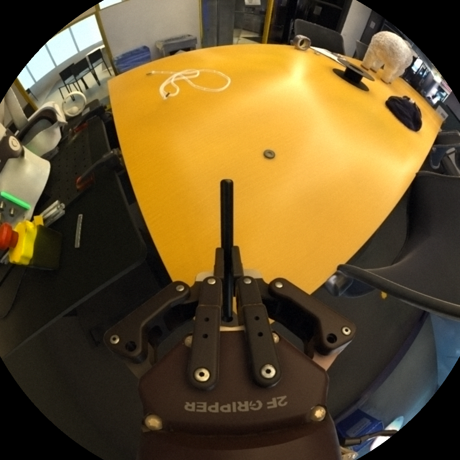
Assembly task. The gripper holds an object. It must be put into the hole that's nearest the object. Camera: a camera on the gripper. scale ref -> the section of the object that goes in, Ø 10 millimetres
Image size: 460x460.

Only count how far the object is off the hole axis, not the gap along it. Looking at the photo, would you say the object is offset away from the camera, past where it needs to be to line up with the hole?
Yes
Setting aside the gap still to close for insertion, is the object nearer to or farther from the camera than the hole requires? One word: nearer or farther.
farther
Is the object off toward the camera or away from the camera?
away from the camera
